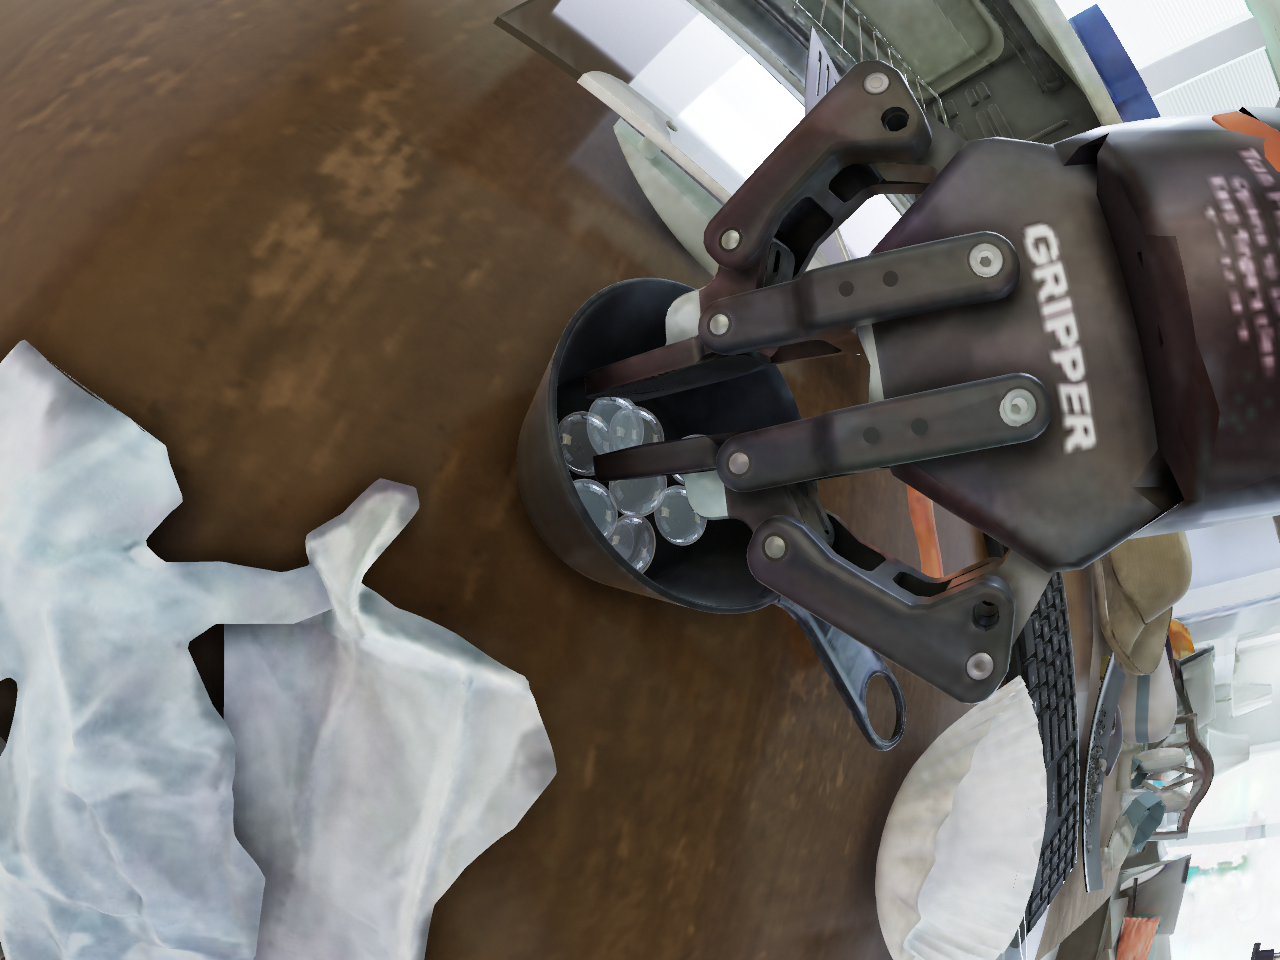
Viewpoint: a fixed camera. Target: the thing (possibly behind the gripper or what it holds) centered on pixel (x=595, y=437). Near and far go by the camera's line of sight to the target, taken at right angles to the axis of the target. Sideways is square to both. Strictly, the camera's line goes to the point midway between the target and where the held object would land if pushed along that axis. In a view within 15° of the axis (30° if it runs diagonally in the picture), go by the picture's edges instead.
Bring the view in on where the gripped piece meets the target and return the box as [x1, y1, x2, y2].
[540, 370, 660, 490]
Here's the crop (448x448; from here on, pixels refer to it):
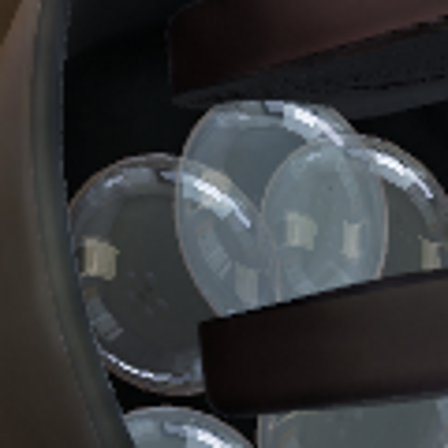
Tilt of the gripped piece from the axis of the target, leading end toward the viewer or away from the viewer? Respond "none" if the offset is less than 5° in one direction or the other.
Toward
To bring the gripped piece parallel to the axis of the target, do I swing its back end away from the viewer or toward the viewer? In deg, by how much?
Toward, 8°
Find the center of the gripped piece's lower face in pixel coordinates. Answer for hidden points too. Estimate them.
(249, 223)
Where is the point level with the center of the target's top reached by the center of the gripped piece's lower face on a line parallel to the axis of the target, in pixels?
(212, 245)
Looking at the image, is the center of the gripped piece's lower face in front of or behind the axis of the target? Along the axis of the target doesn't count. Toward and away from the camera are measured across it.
Behind
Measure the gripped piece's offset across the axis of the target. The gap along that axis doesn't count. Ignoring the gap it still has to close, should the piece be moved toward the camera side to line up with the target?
Yes
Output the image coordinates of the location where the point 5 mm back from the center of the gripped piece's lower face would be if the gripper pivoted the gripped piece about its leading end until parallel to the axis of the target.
(286, 202)
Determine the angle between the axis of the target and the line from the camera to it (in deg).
37°
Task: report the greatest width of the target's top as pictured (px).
151 px
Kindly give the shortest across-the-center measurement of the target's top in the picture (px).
121 px
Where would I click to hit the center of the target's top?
(207, 251)
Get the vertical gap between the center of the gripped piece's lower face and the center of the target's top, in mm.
5 mm
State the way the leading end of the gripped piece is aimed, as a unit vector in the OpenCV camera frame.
[-0.75, 0.11, 0.65]
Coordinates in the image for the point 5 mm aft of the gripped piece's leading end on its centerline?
(298, 212)
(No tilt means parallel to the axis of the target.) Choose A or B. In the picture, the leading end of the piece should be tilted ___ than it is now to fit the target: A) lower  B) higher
A
